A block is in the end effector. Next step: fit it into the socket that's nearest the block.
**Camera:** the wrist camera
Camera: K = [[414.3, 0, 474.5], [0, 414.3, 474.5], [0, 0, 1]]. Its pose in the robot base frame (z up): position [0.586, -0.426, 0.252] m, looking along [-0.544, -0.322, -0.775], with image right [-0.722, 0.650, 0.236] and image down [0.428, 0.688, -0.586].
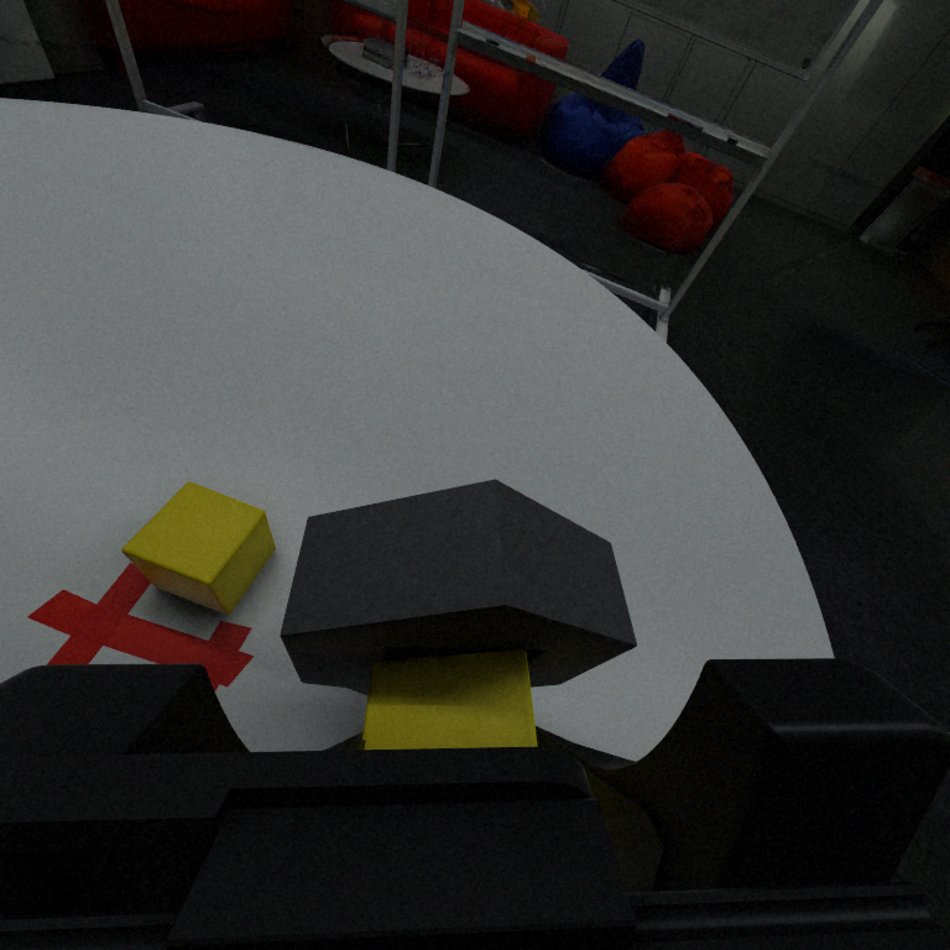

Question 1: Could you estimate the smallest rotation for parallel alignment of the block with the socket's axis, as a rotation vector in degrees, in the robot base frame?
[-6, 5, 2]

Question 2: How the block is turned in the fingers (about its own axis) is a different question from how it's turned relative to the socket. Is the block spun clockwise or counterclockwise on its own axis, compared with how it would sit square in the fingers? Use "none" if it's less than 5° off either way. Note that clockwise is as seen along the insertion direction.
counterclockwise

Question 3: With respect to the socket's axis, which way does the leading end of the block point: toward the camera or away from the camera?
away

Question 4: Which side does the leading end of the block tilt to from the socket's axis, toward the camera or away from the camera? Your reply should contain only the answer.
away

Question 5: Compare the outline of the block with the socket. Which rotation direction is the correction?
Clockwise

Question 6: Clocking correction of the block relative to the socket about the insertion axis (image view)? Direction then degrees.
CW 18 deg

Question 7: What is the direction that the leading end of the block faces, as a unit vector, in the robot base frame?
[-0.66, -0.74, -0.14]

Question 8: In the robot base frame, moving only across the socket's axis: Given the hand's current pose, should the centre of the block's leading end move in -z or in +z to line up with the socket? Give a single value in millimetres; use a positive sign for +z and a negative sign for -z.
+0.4

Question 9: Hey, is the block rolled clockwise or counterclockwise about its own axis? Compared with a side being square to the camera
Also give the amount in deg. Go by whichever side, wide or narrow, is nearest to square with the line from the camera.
counterclockwise, 6°

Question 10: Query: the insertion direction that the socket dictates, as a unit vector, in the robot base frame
[-0.64, -0.77, 0.00]

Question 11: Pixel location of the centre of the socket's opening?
(454, 667)

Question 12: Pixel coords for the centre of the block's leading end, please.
(456, 679)

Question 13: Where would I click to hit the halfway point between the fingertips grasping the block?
(450, 737)

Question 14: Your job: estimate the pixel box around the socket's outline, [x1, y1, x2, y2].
[377, 646, 547, 681]

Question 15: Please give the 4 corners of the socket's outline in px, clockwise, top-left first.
(386, 646), (547, 650), (502, 681), (377, 680)

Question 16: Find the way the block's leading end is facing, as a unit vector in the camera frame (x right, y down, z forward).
[-0.04, -0.71, 0.70]

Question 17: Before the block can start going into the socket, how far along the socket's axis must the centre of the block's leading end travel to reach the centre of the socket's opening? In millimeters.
4.1 mm

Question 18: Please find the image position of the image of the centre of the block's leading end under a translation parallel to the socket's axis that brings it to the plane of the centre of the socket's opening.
(456, 667)

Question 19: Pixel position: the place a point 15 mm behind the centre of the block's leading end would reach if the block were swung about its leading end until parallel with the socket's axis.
(457, 728)

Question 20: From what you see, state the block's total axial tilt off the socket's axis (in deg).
8°
